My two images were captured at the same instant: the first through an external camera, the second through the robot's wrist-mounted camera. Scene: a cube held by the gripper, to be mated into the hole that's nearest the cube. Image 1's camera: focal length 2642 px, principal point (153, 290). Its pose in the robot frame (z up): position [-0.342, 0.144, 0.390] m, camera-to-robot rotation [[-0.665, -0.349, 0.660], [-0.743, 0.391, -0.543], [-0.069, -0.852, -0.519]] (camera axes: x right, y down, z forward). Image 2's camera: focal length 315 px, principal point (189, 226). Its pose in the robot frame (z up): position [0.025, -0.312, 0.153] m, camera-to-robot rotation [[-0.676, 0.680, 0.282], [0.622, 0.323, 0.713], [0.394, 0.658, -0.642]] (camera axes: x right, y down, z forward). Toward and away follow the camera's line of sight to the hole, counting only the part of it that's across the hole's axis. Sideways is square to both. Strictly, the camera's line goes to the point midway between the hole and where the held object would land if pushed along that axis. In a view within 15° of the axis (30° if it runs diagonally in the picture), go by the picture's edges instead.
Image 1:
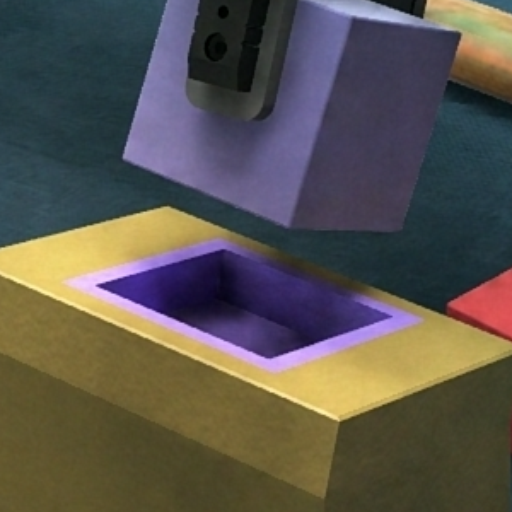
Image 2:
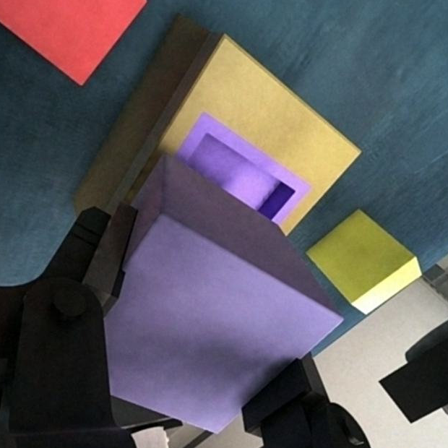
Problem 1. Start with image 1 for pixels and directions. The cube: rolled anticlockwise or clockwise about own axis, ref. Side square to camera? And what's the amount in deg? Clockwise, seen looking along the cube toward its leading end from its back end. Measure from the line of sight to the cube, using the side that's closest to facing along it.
32° clockwise
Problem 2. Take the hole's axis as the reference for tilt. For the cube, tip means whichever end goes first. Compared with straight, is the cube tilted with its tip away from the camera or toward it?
It's tilted with its tip toward the camera.
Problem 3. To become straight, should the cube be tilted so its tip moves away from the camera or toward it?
It should be tilted so its tip moves away from the camera.
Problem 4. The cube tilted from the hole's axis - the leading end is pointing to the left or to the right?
Left
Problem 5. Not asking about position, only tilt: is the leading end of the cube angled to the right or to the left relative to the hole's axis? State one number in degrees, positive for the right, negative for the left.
-7
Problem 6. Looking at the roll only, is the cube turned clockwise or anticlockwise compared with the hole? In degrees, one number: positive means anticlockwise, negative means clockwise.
-1
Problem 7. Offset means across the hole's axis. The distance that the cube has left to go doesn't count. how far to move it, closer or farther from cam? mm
closer, 18.6 mm
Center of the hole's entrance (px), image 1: (245, 301)
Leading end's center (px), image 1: (262, 196)
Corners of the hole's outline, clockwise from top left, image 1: (93, 285), (224, 248), (394, 316), (269, 359)
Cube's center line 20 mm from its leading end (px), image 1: (286, 116)
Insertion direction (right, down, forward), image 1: [-0.15, 0.93, 0.34]
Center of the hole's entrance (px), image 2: (218, 211)
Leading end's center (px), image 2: (185, 242)
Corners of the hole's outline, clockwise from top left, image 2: (206, 131), (296, 191), (228, 271), (139, 233)
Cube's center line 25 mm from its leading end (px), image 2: (189, 282)
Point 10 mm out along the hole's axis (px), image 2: (225, 223)
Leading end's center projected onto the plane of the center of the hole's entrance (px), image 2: (177, 215)
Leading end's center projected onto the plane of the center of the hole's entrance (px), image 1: (248, 275)
